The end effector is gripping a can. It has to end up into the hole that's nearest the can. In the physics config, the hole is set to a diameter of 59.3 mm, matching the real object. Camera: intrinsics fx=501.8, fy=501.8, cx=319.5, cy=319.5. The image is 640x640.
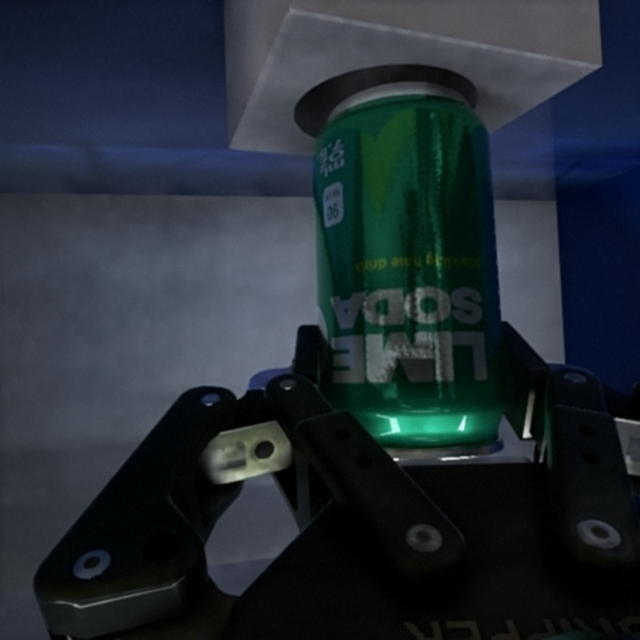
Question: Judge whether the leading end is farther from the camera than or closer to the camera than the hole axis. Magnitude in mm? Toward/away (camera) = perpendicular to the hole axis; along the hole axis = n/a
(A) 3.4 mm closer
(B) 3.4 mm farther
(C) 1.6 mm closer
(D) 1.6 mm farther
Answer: B
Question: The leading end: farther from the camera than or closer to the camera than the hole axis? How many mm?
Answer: Farther, 3.4 mm
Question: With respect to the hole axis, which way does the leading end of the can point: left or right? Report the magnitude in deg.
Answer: 0°
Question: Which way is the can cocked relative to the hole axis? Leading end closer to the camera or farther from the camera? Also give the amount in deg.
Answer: Farther, 5°
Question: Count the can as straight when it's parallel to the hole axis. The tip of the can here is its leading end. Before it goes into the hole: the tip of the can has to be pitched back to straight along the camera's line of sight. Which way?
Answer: Toward the lens
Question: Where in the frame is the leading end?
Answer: [397, 121]
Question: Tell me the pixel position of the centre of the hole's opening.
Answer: [383, 112]
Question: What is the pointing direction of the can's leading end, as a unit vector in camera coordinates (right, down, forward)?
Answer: [-0.03, -0.99, 0.11]
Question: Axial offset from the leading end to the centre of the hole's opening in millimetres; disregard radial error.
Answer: 1.9 mm
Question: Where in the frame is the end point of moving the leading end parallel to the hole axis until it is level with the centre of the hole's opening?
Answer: [396, 115]
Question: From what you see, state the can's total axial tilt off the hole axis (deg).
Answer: 5°
